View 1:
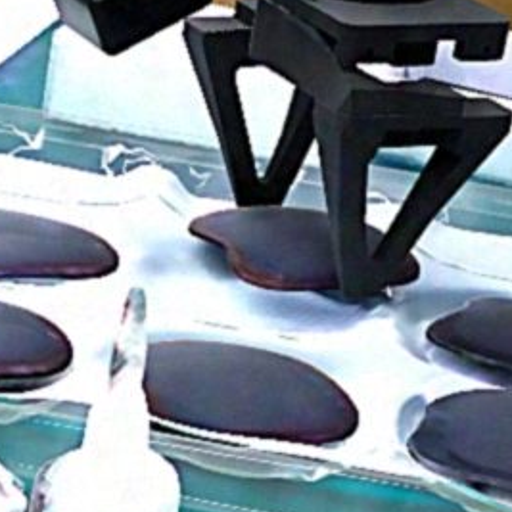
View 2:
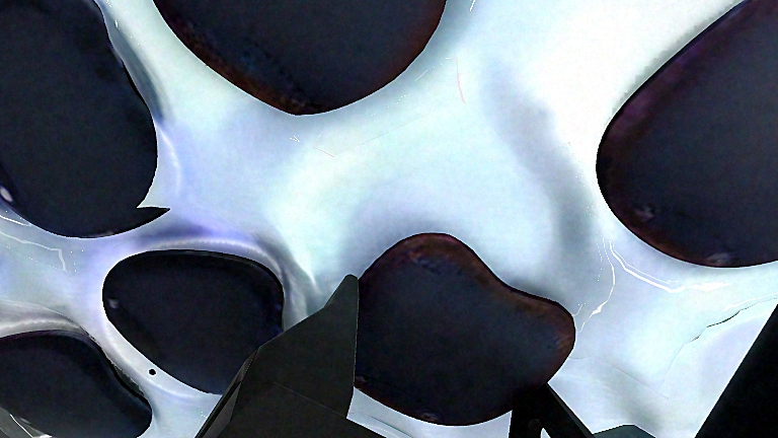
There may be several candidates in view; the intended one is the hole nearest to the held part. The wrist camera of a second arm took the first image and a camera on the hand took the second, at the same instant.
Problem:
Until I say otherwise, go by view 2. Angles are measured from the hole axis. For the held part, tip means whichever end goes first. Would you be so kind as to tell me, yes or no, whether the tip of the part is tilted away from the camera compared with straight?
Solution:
Yes
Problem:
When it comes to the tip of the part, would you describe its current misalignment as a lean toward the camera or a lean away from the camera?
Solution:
Away
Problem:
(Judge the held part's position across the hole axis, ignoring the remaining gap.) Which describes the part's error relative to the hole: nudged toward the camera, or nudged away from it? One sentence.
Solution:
It's nudged away from the camera.
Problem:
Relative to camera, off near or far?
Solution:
Far
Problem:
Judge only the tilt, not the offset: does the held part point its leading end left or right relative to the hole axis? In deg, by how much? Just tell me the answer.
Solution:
left, 1°
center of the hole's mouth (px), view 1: [262, 282]
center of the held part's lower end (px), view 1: [301, 253]
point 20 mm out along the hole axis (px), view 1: [273, 230]
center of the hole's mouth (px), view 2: [448, 268]
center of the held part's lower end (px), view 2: [443, 337]
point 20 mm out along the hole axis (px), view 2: [447, 309]
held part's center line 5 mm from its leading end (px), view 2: [443, 348]
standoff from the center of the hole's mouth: 5.4 mm
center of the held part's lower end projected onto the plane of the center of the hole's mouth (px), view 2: [444, 326]
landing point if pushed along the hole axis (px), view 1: [298, 267]
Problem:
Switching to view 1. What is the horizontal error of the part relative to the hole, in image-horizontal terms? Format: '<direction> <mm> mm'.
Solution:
right 11.7 mm
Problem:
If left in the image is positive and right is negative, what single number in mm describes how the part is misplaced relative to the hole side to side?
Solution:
-11.7 mm
